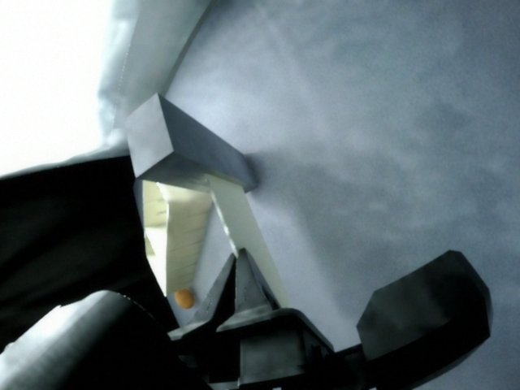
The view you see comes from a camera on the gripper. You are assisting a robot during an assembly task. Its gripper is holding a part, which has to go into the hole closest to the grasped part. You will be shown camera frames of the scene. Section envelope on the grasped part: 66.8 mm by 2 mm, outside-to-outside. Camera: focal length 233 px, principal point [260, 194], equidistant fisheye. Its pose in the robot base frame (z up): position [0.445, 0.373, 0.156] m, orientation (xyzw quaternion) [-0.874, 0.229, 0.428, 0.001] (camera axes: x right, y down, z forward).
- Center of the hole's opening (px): [212, 186]
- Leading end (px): [225, 181]
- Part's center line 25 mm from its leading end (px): [237, 210]
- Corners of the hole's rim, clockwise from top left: [184, 181], [190, 177], [232, 189], [227, 192]
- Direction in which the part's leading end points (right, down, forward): [-0.39, -0.90, 0.20]
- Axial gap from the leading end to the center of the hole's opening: 0.3 mm
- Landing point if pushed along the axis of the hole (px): [225, 180]
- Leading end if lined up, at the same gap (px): [212, 186]

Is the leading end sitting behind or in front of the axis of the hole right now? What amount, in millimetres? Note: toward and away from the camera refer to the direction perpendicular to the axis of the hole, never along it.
Can't tell exactly from this view: probably between 4.0 mm in front and 7.0 mm behind. I'd look again from closer, or from another side.

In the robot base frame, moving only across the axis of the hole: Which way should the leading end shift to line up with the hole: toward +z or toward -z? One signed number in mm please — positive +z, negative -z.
+9.6

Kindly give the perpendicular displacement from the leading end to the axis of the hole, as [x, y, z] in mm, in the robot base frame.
[-5.7, 0.0, 9.6]

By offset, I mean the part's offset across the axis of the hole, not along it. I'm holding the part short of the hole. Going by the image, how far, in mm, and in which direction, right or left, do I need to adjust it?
11.2 mm, left

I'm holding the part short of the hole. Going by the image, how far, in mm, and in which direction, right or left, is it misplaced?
11.2 mm, right

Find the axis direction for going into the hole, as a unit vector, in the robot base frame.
[0.00, 1.00, 0.00]

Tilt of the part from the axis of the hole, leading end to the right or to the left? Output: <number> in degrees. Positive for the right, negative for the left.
+0.6

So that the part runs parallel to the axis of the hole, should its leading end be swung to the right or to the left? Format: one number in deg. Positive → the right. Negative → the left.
-0.6

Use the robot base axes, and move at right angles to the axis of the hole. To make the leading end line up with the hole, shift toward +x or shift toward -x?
-x
